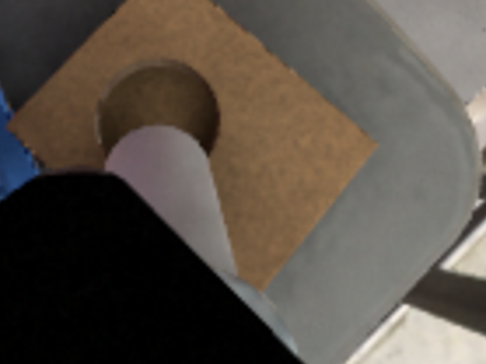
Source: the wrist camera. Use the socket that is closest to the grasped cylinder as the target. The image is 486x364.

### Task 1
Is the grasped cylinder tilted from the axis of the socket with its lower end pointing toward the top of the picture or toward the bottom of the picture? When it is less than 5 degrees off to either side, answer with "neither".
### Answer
Up
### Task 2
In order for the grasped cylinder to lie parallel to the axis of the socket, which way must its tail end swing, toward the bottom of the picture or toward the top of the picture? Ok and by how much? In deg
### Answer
24 degrees up
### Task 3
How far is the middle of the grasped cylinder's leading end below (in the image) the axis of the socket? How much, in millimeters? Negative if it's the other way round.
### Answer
+12.5
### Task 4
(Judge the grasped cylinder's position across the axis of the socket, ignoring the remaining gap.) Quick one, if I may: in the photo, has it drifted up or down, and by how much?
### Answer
Down, 12.5 mm
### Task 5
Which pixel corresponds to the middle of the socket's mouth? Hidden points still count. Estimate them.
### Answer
[157, 118]
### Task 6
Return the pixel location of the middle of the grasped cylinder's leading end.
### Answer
[157, 174]
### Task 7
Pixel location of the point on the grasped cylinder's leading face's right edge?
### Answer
[209, 174]
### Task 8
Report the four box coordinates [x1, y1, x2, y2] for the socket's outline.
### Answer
[94, 57, 219, 183]
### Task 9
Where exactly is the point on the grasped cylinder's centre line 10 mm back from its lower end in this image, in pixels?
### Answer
[158, 194]
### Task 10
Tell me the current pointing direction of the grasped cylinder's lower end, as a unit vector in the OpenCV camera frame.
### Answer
[-0.06, -0.14, 0.99]
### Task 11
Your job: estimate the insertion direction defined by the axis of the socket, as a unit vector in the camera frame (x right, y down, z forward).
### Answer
[-0.04, 0.27, 0.96]
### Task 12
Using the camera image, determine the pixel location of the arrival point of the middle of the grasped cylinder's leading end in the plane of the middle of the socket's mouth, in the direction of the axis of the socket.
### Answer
[157, 176]
